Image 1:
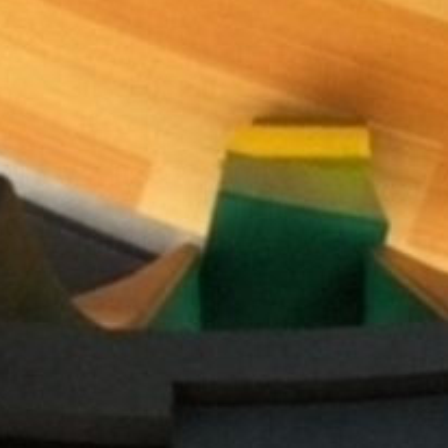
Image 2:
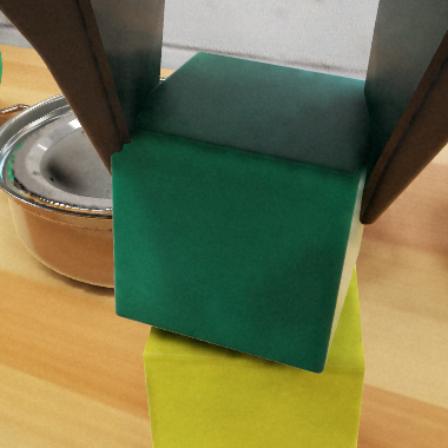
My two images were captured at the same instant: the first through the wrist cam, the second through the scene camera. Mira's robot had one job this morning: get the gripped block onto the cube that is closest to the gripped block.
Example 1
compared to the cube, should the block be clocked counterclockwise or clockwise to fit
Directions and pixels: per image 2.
counterclockwise

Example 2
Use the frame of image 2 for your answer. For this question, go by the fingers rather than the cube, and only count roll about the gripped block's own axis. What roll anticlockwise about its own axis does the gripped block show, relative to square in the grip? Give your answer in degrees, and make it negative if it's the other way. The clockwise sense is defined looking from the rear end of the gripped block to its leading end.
-13

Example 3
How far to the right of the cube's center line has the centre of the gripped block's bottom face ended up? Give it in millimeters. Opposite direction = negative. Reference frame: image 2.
-2

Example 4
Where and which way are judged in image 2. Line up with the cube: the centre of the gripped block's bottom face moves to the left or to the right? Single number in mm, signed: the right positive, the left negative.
+2

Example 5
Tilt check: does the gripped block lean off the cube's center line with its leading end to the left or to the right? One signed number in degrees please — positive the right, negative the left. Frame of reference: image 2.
-5

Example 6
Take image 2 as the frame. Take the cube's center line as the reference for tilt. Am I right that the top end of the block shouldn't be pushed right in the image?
Yes
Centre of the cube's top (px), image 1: [293, 226]
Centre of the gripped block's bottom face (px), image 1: [283, 230]
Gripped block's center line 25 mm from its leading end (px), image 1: [286, 276]
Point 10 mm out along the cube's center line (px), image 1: [290, 243]
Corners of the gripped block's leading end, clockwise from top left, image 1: [225, 147], [372, 176], [339, 307], [195, 280]
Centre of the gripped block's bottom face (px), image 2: [246, 282]
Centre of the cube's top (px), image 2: [259, 291]
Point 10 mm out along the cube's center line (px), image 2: [259, 235]
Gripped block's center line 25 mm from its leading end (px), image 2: [261, 129]
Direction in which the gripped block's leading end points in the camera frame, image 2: [-0.06, 0.86, 0.51]
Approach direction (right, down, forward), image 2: [0.02, 0.87, 0.50]
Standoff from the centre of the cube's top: 2 mm
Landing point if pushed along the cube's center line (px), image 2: [246, 291]
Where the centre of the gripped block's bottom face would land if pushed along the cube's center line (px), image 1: [283, 227]

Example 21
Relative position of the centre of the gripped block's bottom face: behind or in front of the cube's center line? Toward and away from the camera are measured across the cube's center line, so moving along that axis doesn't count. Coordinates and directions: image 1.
Behind

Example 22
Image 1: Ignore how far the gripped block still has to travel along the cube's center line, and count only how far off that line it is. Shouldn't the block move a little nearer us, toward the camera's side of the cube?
Yes

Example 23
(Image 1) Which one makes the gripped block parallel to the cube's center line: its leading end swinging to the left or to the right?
Right

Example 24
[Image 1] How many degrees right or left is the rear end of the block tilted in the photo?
5° right.
